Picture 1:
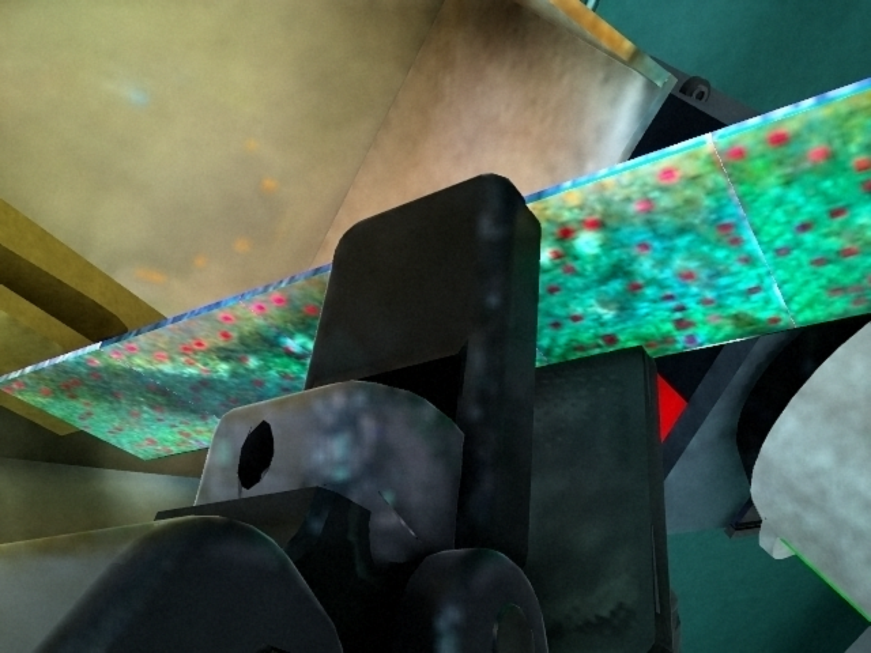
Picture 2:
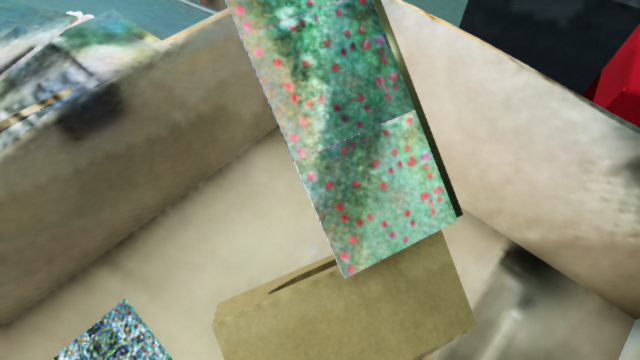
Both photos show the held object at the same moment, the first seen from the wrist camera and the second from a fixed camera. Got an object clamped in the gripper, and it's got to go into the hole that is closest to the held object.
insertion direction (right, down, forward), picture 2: [0.35, 0.94, 0.01]
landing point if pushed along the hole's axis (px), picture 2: (407, 251)
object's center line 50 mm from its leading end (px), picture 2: (323, 42)
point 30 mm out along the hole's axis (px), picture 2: (292, 162)
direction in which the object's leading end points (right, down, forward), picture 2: [0.39, 0.92, 0.11]
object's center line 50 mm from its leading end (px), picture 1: (293, 364)

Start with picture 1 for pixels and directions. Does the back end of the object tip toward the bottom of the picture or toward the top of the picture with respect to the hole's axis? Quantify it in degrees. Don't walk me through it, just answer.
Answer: down, 1°

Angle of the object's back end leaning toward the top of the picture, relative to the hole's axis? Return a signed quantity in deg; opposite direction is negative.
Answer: -1
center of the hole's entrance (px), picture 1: (43, 287)
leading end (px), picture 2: (405, 244)
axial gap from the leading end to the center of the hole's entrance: 1.6 mm

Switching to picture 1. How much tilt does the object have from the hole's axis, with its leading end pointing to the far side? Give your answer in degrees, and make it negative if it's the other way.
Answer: 6
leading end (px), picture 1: (85, 419)
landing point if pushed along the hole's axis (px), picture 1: (78, 421)
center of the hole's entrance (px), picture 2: (330, 264)
